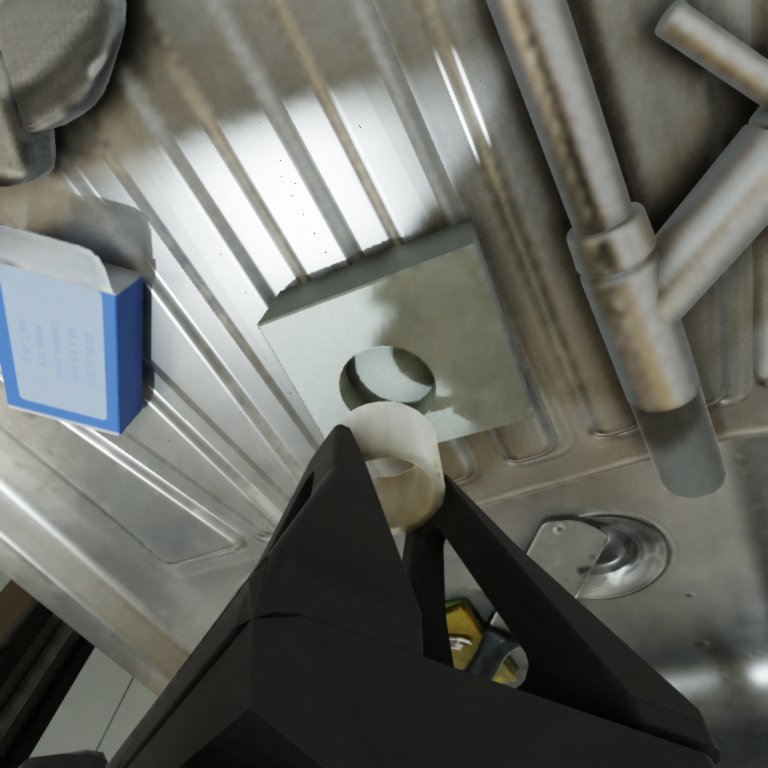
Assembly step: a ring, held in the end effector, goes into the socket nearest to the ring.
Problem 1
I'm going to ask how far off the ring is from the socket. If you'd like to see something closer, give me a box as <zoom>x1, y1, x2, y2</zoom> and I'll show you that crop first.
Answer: <zoom>290, 270, 540, 520</zoom>
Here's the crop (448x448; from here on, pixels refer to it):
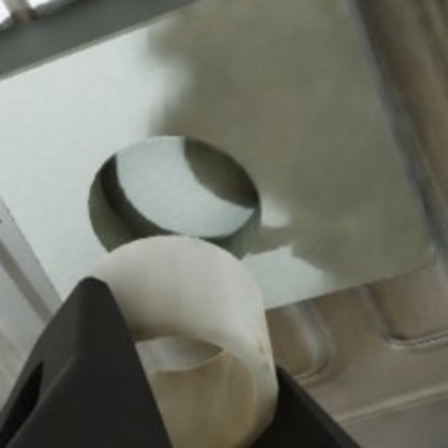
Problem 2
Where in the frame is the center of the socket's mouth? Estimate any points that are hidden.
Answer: [174, 212]
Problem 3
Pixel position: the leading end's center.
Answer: [167, 311]
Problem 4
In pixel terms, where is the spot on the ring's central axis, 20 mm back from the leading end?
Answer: [172, 403]
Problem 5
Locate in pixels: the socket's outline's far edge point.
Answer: [162, 281]
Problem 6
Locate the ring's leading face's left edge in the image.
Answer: [72, 302]
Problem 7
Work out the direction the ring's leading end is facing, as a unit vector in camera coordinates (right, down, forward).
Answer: [-0.03, -0.54, 0.84]
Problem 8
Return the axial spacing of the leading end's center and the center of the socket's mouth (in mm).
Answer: 27.8 mm
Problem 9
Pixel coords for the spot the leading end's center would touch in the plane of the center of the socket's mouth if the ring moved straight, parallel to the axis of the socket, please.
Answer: [184, 214]
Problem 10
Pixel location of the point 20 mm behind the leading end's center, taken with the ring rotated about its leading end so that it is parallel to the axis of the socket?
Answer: [152, 402]
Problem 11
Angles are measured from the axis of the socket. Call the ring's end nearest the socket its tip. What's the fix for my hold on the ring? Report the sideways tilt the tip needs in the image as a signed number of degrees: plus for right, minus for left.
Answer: 8°
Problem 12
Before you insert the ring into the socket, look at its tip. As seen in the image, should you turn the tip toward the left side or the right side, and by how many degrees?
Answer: The right side, 8 degrees
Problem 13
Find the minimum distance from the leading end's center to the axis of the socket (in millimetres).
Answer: 1.8 mm
